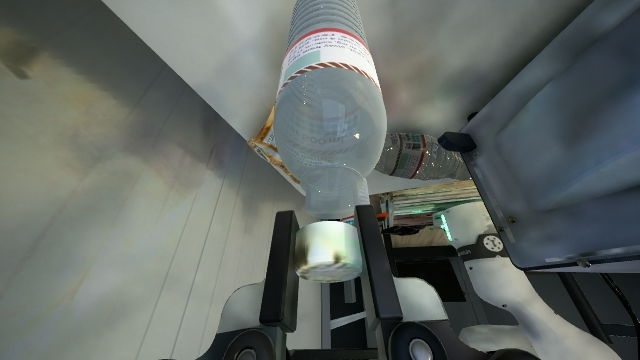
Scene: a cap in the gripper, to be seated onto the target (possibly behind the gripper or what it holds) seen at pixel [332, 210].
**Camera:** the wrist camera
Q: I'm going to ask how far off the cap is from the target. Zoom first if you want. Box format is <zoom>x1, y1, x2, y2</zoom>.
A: <zoom>260, 170, 390, 300</zoom>
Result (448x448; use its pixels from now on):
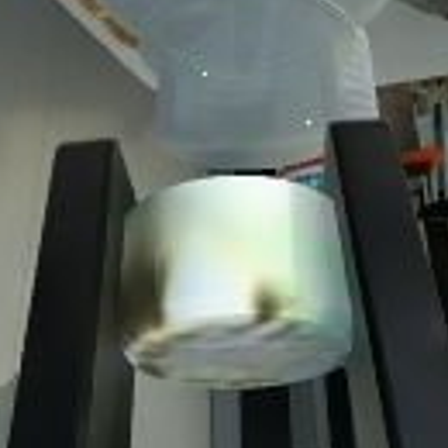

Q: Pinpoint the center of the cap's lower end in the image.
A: [233, 233]

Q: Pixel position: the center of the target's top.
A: [248, 138]

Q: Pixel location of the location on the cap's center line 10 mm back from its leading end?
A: [237, 317]

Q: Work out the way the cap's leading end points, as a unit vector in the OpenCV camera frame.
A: [-0.01, -0.73, 0.68]

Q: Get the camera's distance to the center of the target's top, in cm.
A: 8.7 cm

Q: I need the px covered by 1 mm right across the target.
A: 7.8

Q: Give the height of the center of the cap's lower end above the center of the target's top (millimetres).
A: 11.7 mm

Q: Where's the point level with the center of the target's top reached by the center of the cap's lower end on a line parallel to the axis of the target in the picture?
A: [231, 143]

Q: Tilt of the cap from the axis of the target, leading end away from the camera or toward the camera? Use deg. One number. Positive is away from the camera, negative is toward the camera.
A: 12

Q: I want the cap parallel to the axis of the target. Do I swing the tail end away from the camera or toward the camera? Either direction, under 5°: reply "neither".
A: Away

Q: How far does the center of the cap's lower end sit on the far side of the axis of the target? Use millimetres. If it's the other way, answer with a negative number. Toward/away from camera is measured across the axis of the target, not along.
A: 1.6

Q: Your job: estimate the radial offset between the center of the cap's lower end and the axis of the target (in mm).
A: 2.7 mm
